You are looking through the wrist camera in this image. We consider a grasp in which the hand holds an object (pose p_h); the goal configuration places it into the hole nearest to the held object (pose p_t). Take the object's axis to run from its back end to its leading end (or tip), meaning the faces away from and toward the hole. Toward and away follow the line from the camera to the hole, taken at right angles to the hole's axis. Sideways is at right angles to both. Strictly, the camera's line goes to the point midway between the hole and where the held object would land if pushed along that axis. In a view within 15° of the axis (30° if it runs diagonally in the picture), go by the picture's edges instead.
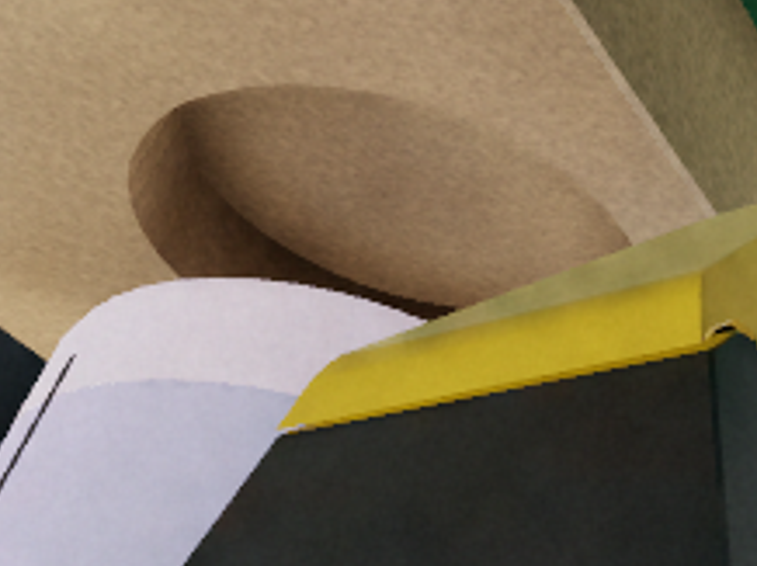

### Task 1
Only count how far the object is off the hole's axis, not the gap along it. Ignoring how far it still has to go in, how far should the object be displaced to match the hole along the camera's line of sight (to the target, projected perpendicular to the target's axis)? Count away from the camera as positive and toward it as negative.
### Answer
-11 mm

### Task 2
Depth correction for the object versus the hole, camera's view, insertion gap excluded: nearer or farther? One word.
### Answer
nearer

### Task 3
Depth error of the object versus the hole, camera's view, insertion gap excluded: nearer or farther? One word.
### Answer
farther

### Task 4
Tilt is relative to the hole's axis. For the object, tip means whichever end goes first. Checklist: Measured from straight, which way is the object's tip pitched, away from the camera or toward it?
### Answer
The tip is pitched 2° away from the camera.

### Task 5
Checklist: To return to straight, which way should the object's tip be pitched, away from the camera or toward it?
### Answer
The tip should be pitched 2° toward the camera.
